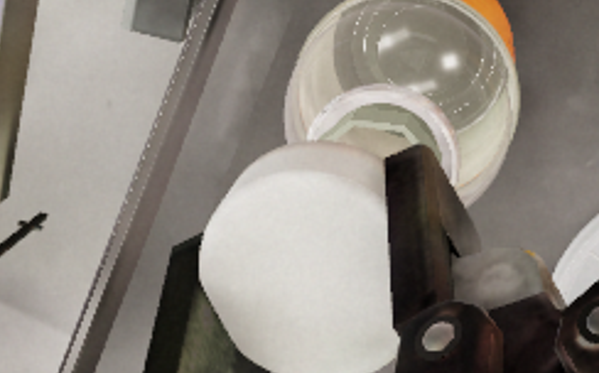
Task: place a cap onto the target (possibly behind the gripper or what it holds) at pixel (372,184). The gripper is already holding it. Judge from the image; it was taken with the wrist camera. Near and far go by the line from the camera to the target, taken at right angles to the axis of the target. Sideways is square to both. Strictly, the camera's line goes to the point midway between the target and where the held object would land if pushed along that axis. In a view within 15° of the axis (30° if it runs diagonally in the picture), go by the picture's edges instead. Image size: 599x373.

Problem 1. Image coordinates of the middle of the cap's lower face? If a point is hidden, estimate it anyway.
[327, 242]
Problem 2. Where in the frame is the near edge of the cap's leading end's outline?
[363, 147]
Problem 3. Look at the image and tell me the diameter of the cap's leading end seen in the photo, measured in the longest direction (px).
219 px
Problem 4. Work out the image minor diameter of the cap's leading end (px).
195 px
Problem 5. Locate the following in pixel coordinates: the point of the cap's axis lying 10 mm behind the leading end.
[313, 270]
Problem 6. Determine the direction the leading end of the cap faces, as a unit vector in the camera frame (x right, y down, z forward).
[0.16, -0.26, 0.95]
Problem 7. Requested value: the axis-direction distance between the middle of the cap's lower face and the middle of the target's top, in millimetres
51.6 mm
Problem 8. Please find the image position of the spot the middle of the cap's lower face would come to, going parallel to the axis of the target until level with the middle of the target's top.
[366, 148]
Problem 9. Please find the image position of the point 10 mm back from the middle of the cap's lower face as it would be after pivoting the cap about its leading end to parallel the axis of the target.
[316, 267]
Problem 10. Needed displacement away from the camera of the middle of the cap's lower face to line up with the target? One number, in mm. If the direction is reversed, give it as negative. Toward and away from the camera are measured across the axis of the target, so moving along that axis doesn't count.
7.0
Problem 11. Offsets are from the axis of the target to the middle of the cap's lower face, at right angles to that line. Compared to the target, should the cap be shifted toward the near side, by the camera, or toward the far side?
Toward the far side, 7.0 mm.
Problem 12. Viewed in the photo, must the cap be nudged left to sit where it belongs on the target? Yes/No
No
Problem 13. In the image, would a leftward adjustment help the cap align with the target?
No
